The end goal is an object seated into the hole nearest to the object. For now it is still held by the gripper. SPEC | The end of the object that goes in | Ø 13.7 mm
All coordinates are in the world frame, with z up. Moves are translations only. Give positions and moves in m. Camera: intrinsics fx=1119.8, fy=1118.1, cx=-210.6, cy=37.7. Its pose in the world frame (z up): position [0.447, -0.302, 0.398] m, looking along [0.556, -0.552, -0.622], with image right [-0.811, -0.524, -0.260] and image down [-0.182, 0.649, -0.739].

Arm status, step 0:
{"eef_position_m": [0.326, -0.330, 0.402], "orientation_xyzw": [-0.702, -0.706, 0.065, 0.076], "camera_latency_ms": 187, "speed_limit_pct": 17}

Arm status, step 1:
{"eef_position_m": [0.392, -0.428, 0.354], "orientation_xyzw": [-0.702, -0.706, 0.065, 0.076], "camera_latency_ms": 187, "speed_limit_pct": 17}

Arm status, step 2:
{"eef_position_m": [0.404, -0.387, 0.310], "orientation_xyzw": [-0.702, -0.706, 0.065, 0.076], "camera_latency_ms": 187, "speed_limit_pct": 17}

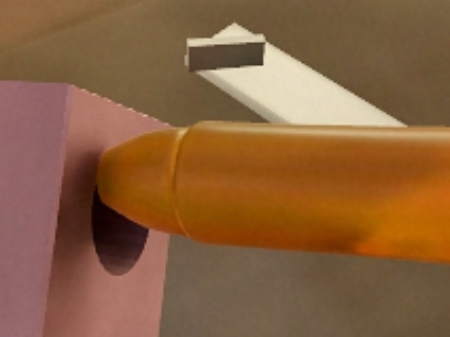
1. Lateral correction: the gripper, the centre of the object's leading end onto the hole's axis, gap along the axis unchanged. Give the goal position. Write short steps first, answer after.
Now at [0.404, -0.387, 0.310]
Move by [-0.002, -0.002, -0.008]
x: 0.404 - 0.002 = 0.402
y: -0.387 - 0.002 = -0.389
z: 0.310 - 0.008 = 0.302
Answer: [0.402, -0.389, 0.302]

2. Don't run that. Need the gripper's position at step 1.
[0.392, -0.428, 0.354]

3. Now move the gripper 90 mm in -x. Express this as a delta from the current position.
[-0.090, 0.000, 0.000]
